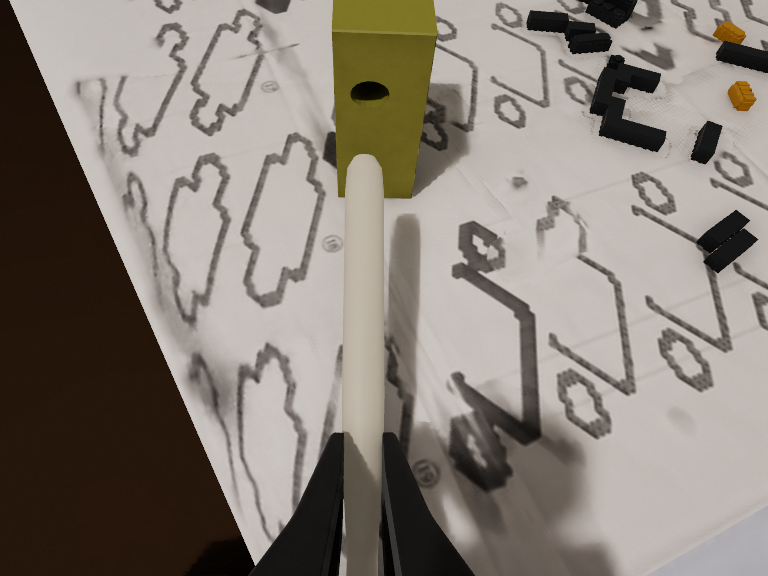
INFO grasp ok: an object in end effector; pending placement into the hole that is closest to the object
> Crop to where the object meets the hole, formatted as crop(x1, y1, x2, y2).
crop(220, 30, 480, 290)
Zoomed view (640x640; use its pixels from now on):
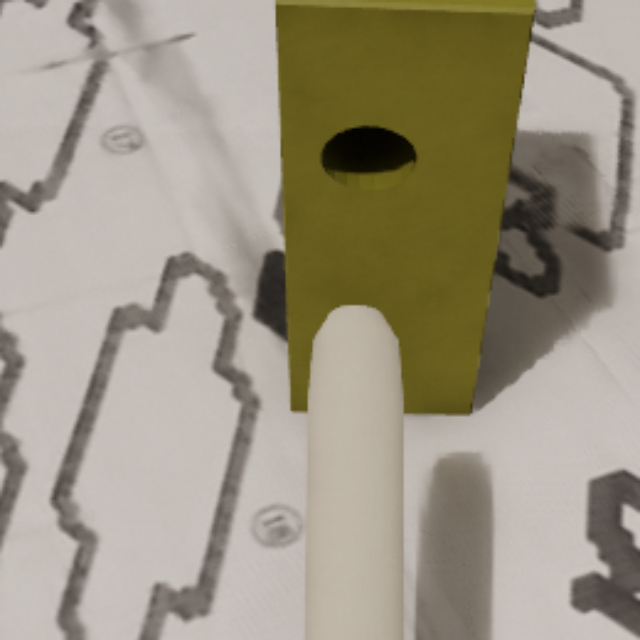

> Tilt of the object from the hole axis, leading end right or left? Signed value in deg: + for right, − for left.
+1

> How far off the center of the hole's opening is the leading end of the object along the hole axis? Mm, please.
28.2 mm

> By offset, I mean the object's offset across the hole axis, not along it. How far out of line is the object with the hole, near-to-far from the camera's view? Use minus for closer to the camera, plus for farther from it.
+1.7 mm

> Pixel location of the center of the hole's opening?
(369, 159)

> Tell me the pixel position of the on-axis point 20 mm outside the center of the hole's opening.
(370, 260)

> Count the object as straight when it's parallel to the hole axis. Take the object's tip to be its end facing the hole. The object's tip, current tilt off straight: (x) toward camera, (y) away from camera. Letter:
x

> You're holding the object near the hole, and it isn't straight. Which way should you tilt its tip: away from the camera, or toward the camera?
away

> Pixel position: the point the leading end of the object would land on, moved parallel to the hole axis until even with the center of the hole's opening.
(355, 169)

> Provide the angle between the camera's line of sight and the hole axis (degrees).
39°
